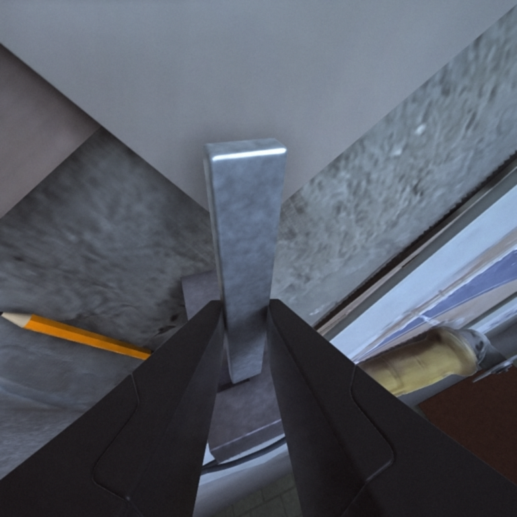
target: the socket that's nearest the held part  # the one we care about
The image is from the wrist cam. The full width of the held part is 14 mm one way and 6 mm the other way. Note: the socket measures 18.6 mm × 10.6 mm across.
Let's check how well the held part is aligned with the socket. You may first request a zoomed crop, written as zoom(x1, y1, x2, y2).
zoom(190, 300, 330, 440)
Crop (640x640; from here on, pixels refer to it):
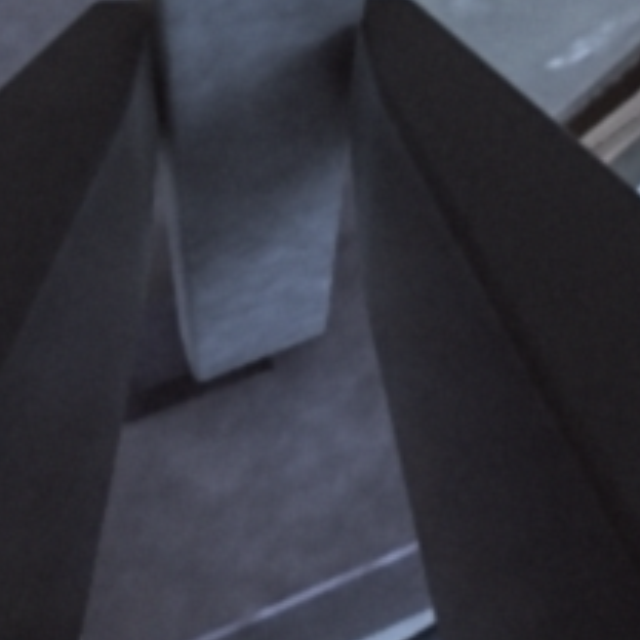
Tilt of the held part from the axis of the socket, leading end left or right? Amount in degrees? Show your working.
Leading end at [253, 330]
50 mm back along its center line: [253, 52]
If it were straight, that would be at [232, 45]
The difference has a component of 18.7 px right
At about 14.49 px/mm, that's 18.7 / 14.49 = 1.3 mm
Its rear end leans asin(1.3 / 50) = 1° that way, so its leading end points left
Answer: 1 deg left
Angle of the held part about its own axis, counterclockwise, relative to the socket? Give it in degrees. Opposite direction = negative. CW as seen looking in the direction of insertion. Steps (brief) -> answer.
Across its leading end, its midline runs from [186, 356] to [317, 305]
Matched to the socket, that would run from [186, 354] to [318, 307]
So it's rolled about 1° counterclockwise
Answer: 1
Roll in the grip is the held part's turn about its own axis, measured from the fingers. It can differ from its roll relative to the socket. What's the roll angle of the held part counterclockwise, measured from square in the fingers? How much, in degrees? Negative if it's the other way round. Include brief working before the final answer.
Across its leading end, its midline runs from [186, 356] to [317, 305]
Square in the fingers, that would run from [183, 333] to [322, 328]
So it's rolled about 19° counterclockwise
Answer: 19
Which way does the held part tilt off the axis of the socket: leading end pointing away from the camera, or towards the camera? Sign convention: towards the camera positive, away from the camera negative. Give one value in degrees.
-1
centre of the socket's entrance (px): [192, 341]
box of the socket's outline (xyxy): [92, 262, 294, 428]
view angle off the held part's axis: 20 deg
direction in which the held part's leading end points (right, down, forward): [-0.04, 0.72, 0.69]
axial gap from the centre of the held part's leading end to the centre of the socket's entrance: 2.2 mm
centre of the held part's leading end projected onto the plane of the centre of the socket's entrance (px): [253, 339]
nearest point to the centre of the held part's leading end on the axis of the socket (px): [190, 332]
